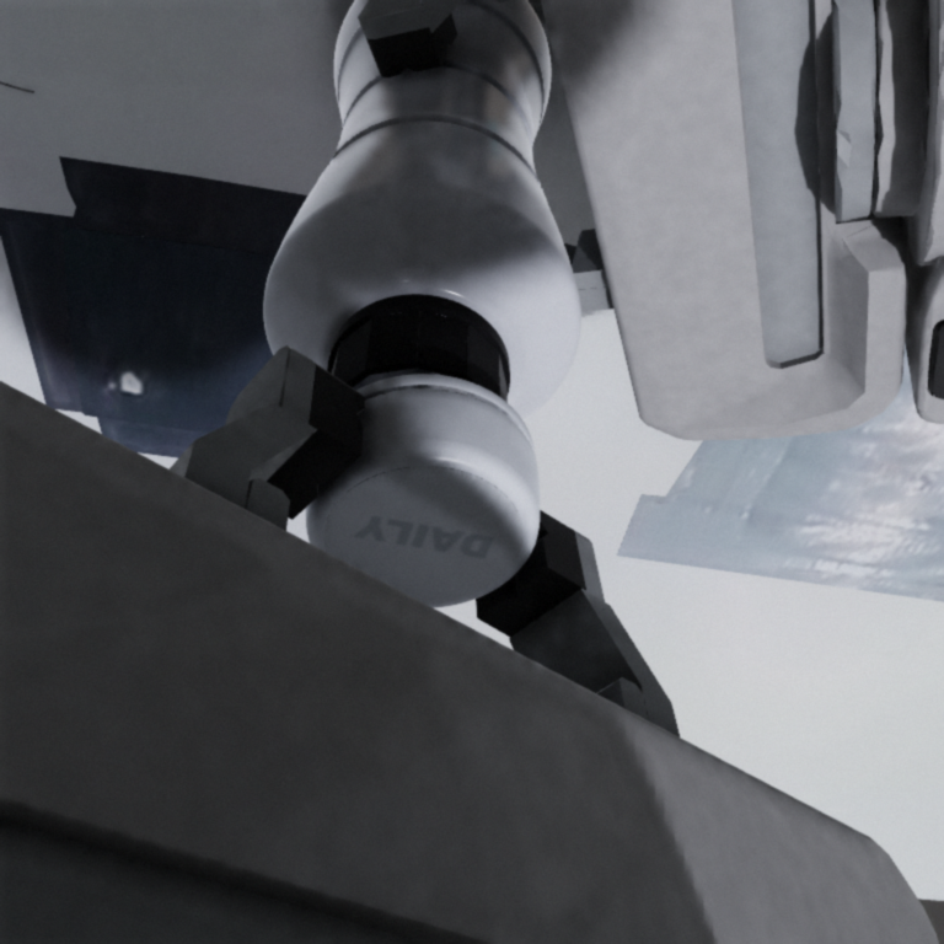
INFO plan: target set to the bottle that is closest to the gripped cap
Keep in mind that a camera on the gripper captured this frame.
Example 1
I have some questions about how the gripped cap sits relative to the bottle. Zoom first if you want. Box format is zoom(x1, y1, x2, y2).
zoom(270, 280, 590, 600)
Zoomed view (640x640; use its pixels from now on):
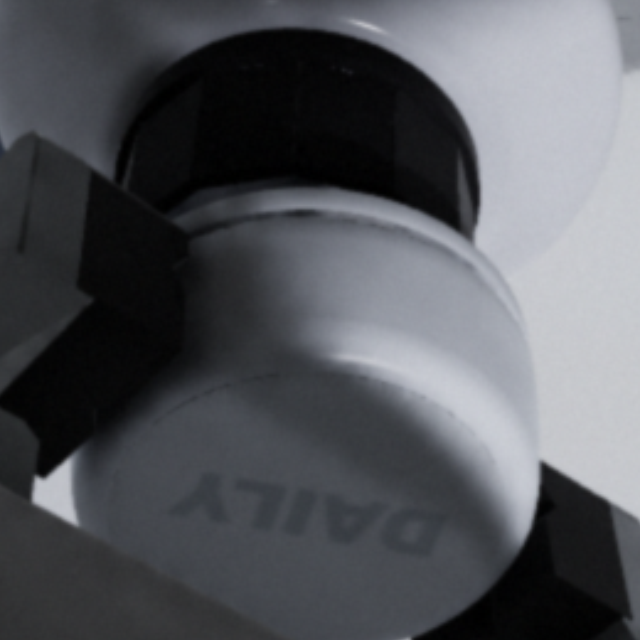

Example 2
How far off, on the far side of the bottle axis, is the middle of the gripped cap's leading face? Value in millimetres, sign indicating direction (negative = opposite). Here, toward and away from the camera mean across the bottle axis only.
0.1

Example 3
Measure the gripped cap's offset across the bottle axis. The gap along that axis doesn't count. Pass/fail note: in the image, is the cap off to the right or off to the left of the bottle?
Off to the right

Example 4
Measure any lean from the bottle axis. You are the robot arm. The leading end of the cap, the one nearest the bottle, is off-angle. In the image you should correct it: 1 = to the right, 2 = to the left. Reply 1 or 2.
1

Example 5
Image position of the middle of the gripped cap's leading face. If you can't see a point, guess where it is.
[304, 368]

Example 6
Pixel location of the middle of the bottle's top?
[289, 310]

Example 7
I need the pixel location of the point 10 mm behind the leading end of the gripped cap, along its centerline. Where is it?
[306, 445]

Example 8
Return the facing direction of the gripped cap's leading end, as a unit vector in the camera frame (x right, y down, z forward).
[-0.05, -0.67, 0.74]

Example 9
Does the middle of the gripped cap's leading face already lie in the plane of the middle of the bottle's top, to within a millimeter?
no

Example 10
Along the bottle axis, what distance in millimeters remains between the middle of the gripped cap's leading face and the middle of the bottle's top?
7.1 mm

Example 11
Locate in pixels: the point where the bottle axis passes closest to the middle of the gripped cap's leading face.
[284, 365]

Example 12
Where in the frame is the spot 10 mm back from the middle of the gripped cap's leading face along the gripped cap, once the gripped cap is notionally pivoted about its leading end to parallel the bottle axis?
[298, 451]

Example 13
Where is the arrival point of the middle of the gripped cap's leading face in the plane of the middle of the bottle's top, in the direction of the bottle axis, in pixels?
[308, 312]
